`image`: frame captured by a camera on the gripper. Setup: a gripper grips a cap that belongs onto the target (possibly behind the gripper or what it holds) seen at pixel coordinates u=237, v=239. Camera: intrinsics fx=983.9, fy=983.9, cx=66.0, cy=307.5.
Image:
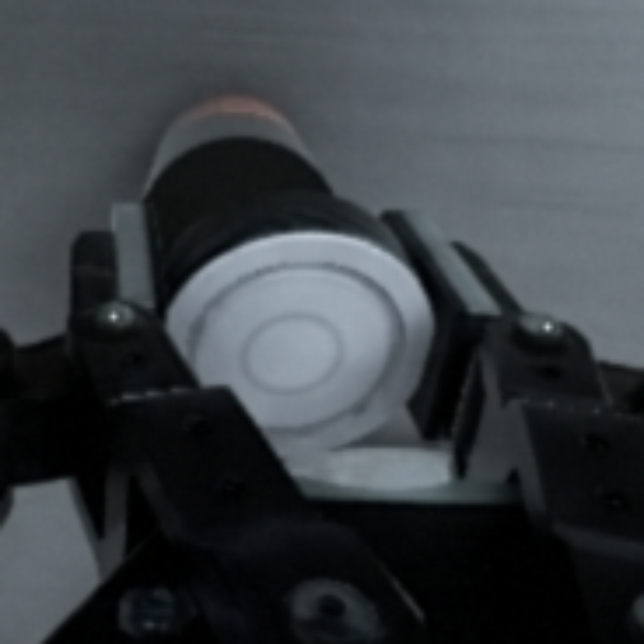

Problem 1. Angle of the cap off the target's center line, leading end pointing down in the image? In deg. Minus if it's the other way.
-17

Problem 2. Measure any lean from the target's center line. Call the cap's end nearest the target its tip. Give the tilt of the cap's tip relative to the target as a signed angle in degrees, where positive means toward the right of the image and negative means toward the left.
-7°

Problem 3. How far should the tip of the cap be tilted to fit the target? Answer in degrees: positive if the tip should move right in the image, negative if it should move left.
+7°

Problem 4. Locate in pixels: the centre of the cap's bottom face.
x=277, y=305

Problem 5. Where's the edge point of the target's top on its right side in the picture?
x=343, y=243

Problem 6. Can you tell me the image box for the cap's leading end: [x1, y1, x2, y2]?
[148, 190, 409, 404]

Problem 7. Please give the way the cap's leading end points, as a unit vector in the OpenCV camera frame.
[0.01, -0.57, 0.82]

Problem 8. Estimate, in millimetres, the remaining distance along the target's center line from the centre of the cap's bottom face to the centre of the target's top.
Unclear from nearly end-on: roughly 31 to 52 mm. A side view would help.

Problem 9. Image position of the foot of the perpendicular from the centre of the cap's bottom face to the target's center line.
x=244, y=301

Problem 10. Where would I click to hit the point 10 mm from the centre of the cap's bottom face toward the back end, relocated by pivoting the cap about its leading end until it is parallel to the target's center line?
x=282, y=325

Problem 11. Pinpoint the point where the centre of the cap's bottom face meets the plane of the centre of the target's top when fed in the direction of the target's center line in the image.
x=263, y=242
